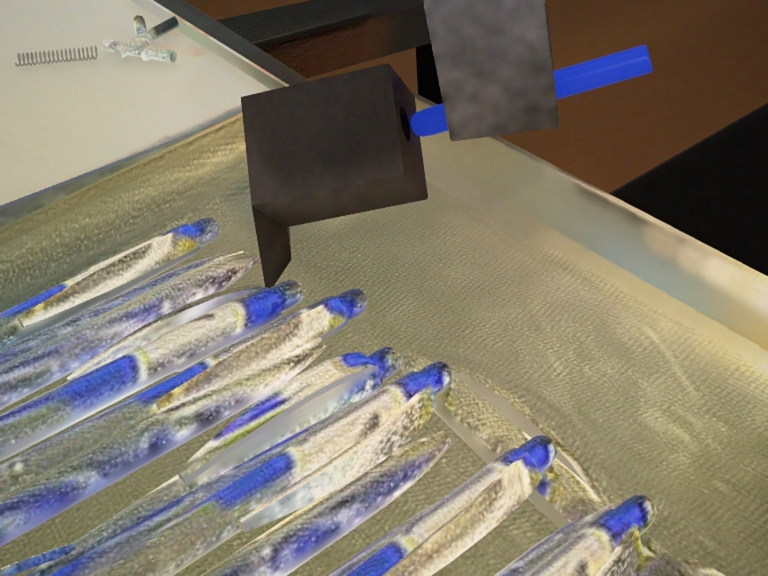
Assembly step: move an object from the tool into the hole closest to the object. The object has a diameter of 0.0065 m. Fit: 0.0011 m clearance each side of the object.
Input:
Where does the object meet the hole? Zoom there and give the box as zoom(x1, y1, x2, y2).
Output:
zoom(380, 80, 480, 180)
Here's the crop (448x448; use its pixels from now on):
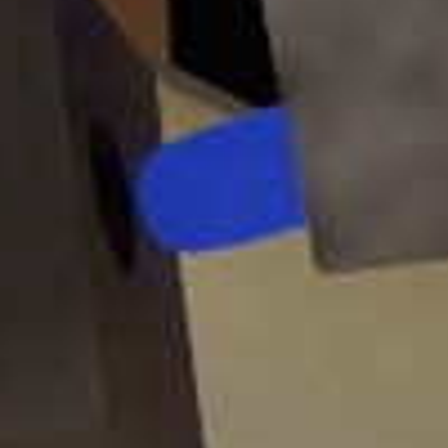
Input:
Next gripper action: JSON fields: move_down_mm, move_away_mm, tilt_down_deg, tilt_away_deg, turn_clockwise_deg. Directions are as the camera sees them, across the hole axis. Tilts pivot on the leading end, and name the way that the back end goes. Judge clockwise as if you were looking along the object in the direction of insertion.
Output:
{"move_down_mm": -1.0, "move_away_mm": -3.1, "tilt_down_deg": 4, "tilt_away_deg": 1, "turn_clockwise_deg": 0}
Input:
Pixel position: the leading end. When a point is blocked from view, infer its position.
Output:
(147, 207)
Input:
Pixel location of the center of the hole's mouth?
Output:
(112, 194)
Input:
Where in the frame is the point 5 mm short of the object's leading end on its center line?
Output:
(237, 181)
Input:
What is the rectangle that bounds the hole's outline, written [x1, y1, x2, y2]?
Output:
[88, 113, 136, 276]
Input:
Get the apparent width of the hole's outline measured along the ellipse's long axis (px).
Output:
166 px
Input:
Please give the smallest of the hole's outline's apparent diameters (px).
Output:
33 px
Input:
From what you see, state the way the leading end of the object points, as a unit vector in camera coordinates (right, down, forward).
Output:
[-0.93, 0.23, 0.27]
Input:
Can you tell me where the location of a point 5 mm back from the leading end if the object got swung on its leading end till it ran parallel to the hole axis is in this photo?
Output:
(239, 188)
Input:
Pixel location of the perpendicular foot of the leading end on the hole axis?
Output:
(131, 190)
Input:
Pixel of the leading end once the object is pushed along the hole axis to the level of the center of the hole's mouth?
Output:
(128, 211)
